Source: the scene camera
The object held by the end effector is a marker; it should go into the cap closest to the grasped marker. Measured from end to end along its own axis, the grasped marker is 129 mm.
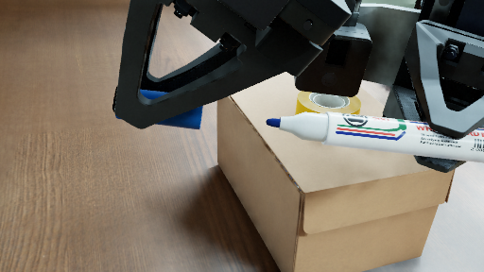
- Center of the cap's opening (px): (201, 113)
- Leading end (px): (265, 121)
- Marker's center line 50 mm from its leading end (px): (372, 133)
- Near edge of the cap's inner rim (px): (201, 113)
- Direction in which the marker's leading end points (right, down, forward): [-0.99, -0.11, -0.06]
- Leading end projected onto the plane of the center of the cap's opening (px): (201, 113)
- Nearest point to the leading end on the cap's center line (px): (264, 121)
